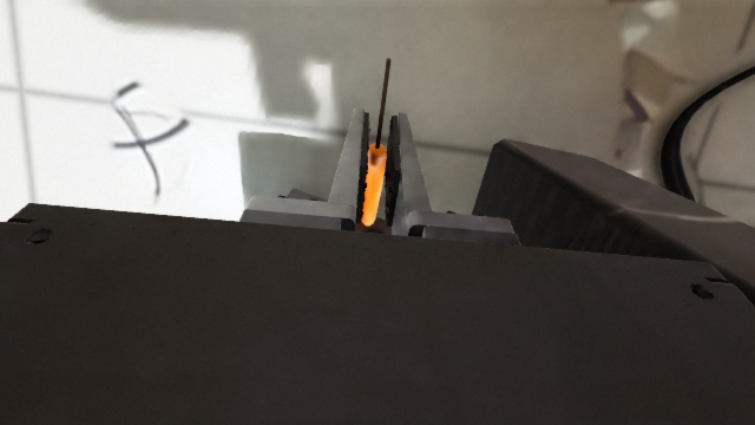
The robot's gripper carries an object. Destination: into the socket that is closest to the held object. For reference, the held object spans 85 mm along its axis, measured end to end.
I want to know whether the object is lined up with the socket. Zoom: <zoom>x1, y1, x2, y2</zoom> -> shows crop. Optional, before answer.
<zoom>320, 160, 440, 280</zoom>
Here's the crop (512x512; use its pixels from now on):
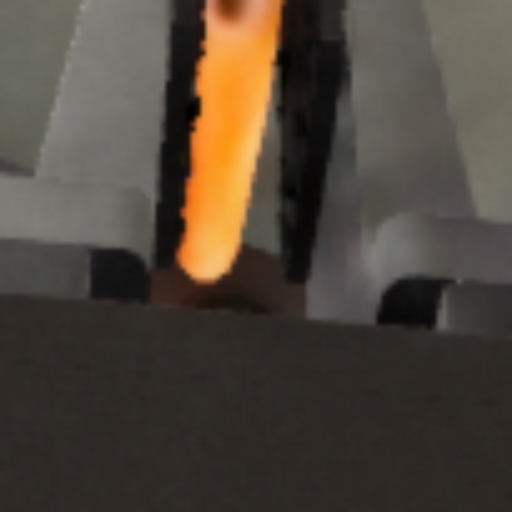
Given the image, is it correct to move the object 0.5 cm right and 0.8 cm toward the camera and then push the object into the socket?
No. Tilt the object's rear end 4.3° right, pivoting on its leading end. Then make that move, and guide it straight in.
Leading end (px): (204, 264)
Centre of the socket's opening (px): (234, 335)
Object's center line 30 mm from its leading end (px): (229, 70)
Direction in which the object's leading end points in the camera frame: [-0.10, 0.68, 0.72]
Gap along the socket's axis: 0.1 cm
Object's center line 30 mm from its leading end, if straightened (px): (250, 77)
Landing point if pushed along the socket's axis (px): (202, 272)
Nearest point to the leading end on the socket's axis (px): (236, 327)
